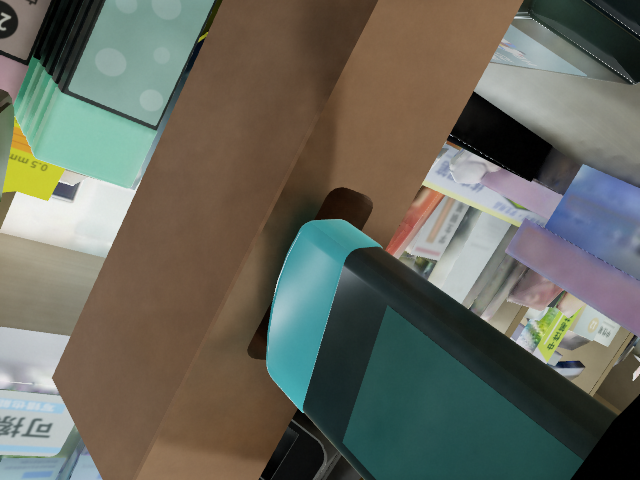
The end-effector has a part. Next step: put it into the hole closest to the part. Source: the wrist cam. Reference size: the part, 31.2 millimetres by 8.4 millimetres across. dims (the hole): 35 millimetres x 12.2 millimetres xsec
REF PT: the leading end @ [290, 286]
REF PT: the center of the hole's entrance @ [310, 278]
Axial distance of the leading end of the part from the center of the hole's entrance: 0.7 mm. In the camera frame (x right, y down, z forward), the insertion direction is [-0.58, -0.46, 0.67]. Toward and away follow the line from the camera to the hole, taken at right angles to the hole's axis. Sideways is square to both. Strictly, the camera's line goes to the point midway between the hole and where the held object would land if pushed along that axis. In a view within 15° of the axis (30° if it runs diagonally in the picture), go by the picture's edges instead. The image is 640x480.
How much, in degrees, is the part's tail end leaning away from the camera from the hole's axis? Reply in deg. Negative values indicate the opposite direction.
-1
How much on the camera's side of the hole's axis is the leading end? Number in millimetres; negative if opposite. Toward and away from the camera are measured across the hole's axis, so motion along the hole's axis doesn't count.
3.3
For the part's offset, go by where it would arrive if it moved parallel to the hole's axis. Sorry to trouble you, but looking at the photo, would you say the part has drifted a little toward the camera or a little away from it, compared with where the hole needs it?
toward
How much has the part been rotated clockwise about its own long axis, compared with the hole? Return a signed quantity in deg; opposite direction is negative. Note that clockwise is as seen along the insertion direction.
-16
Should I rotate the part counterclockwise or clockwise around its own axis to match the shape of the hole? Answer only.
Clockwise
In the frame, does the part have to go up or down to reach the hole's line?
It has to go up in the frame.
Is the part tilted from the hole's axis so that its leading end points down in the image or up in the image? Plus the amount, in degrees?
0°
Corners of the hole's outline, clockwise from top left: [333, 182], [378, 199], [290, 361], [241, 358]
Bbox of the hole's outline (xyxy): [241, 182, 378, 361]
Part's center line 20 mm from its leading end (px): [362, 352]
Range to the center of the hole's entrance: 11.4 cm
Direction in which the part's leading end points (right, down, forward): [-0.58, -0.45, 0.68]
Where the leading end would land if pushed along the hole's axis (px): [288, 285]
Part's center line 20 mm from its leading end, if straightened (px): [363, 354]
